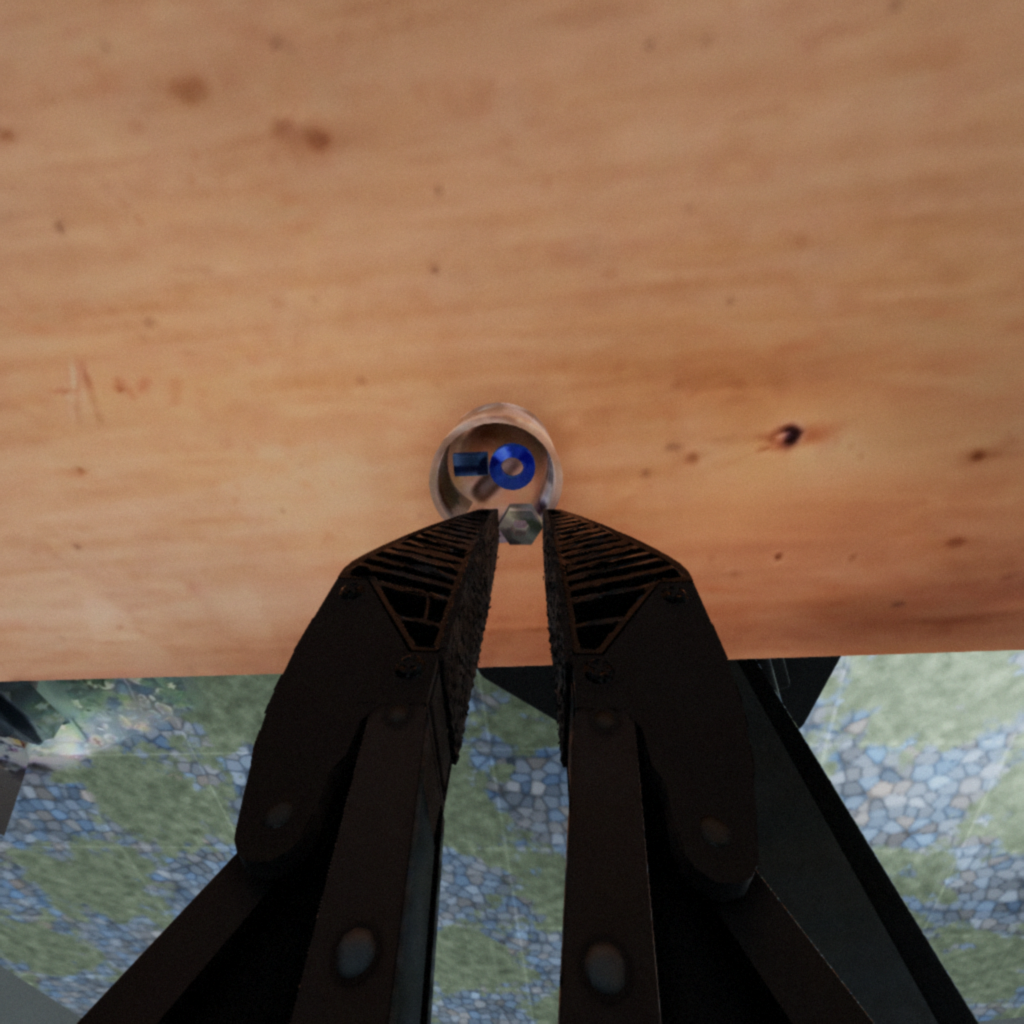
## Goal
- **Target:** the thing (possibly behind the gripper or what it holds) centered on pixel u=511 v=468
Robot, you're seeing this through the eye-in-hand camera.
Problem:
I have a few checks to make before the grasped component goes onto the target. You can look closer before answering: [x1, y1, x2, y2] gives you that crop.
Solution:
[440, 430, 580, 570]
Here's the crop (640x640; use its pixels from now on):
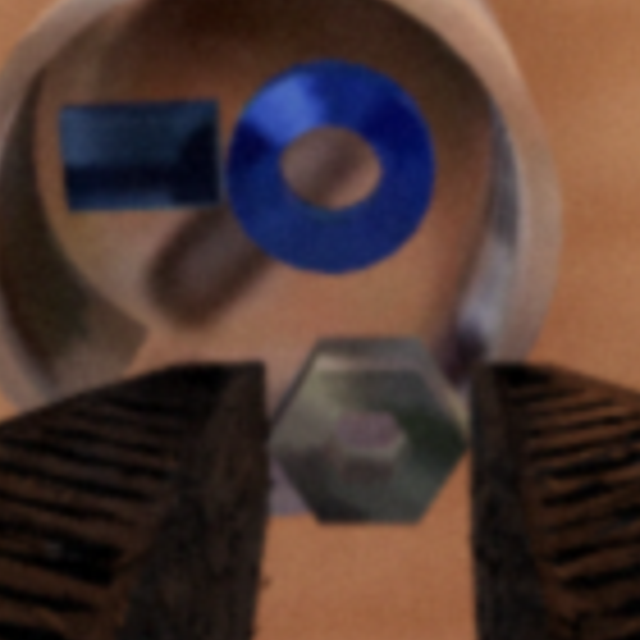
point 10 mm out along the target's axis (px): (320, 220)
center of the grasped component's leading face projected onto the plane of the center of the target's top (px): (382, 278)
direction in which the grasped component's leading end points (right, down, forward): [0.05, -0.44, 0.90]
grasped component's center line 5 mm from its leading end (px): (367, 448)
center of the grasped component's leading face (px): (369, 413)
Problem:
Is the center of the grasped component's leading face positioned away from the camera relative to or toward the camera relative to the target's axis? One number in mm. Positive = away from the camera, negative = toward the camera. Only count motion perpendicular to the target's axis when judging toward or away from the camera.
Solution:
7.6
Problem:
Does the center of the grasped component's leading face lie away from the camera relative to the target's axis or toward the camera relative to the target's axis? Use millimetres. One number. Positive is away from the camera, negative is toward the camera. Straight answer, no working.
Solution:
7.6
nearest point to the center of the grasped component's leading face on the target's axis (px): (306, 297)
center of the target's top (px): (328, 176)
